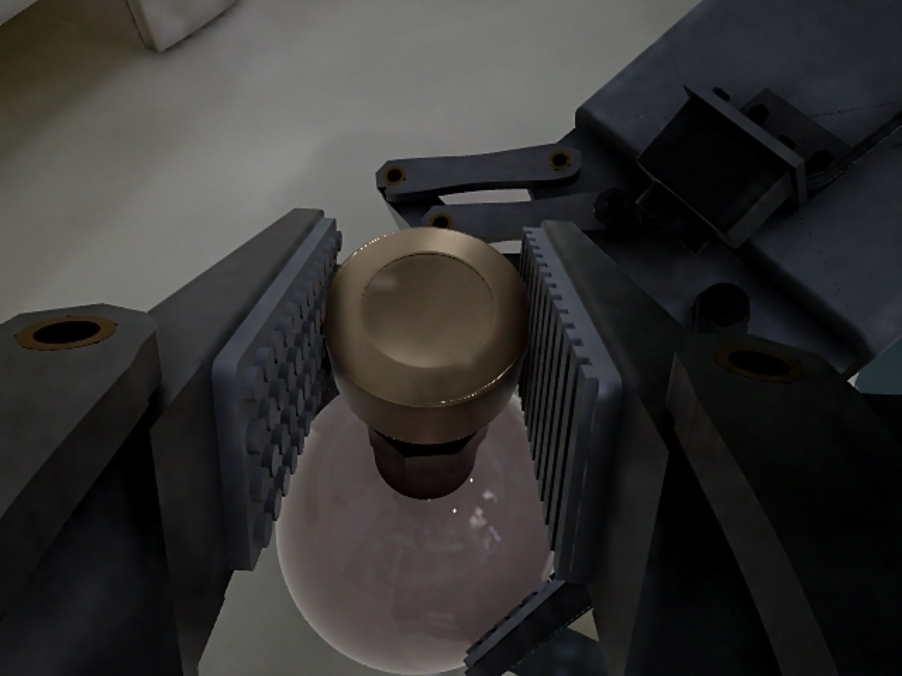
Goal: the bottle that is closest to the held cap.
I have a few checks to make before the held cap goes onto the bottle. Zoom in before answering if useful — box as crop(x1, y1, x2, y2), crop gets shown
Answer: crop(300, 300, 660, 660)
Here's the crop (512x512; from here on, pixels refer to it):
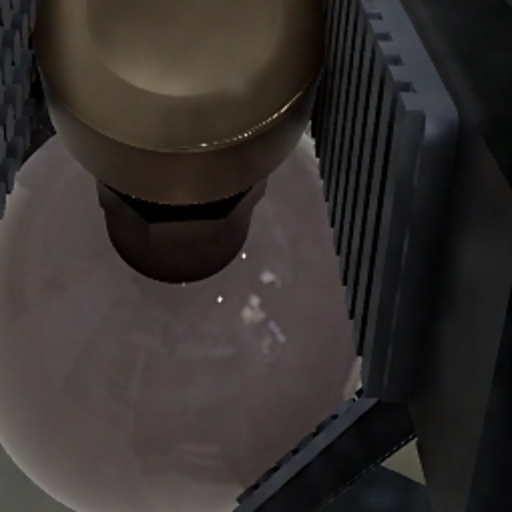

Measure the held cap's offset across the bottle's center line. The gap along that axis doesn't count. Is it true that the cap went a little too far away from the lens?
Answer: No

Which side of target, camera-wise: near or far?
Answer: Near.

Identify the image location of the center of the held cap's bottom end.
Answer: x=181, y=81

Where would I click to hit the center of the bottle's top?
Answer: x=182, y=138

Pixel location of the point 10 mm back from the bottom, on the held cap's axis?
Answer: x=181, y=34

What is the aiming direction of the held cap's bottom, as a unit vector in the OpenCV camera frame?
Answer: [-0.03, 0.49, 0.87]

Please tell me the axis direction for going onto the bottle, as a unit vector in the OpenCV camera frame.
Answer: [-0.05, 0.49, 0.87]

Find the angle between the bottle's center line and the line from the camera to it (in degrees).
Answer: 25°

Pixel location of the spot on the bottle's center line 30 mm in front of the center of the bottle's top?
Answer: x=186, y=16

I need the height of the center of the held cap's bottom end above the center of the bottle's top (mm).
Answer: 20.1 mm

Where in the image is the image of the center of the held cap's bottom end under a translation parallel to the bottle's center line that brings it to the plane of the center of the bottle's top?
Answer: x=178, y=155
